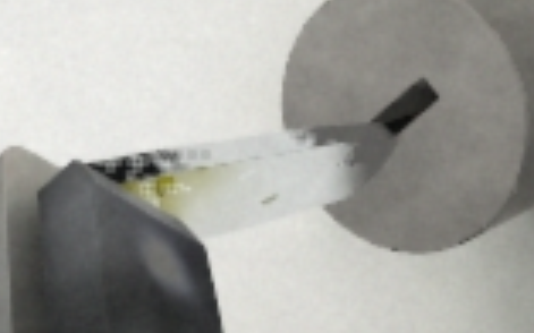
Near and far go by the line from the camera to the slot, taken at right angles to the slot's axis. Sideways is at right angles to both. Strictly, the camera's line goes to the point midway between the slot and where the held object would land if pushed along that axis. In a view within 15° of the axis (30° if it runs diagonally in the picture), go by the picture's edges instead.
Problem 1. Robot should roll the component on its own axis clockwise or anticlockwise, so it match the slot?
clockwise
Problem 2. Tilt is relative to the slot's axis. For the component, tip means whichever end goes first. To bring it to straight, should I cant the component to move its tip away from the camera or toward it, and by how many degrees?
Tip toward the camera, 6°
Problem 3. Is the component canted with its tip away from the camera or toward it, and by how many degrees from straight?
Tip away from the camera, 6°
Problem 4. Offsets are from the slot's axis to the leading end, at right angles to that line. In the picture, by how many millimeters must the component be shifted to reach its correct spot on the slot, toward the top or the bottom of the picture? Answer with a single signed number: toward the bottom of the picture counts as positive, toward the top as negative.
-4.8 mm
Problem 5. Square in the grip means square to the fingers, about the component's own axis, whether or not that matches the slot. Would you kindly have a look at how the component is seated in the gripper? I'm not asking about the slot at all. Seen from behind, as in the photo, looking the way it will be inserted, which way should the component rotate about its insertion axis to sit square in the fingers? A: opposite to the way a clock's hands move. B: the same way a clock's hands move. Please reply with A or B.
B
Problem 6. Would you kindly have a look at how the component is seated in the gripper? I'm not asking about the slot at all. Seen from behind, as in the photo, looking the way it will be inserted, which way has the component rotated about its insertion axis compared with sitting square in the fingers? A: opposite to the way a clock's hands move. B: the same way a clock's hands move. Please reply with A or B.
A
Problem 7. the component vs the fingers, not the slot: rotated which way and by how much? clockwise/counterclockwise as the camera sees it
counterclockwise, 10°
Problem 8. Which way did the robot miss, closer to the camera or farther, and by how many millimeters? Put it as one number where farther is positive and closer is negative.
-1.9 mm
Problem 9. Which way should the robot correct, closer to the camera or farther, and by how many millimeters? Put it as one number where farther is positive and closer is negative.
+1.9 mm
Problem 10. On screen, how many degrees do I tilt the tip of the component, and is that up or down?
4°, up
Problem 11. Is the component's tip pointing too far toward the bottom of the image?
Yes
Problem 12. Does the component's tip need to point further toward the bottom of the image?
No
